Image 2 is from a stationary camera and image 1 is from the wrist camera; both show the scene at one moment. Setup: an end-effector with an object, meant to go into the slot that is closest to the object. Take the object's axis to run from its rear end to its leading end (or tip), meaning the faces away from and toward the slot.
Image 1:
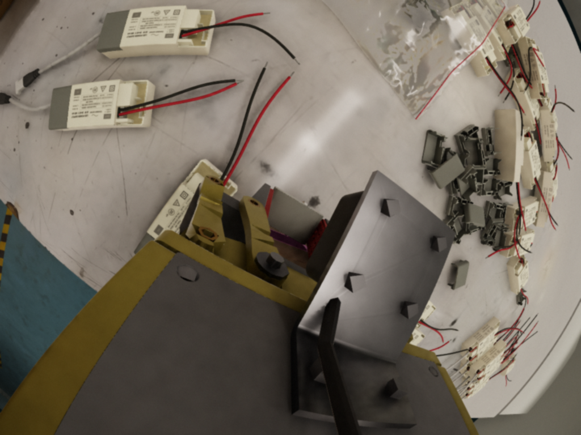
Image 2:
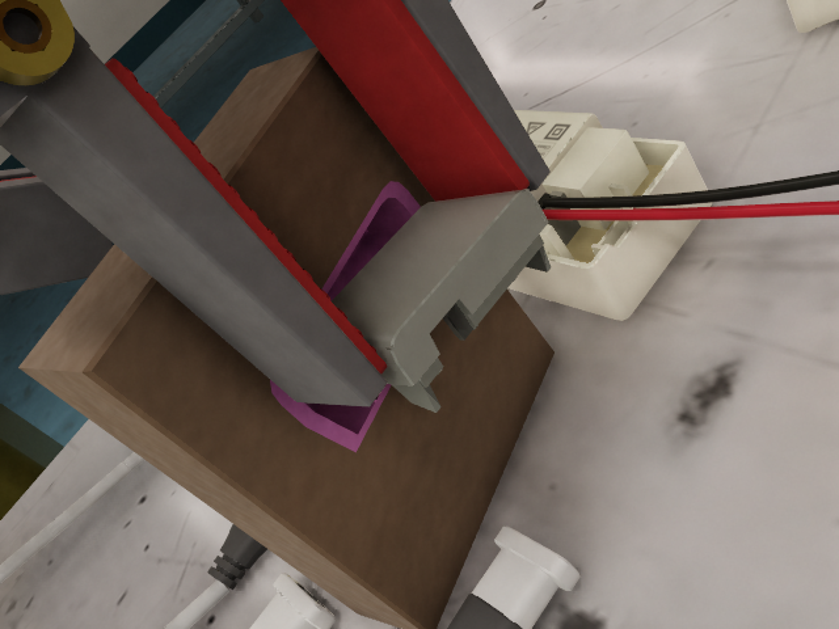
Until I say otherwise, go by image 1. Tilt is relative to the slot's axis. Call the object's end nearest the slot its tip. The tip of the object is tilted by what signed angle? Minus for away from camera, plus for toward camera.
-3°
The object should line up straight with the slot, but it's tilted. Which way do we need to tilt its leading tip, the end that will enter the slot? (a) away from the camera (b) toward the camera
b
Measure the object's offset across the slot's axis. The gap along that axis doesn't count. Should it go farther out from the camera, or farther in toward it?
Farther out from the camera, 2.9 mm.
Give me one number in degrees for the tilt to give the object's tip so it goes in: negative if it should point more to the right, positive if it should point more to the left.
-6°
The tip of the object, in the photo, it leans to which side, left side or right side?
left
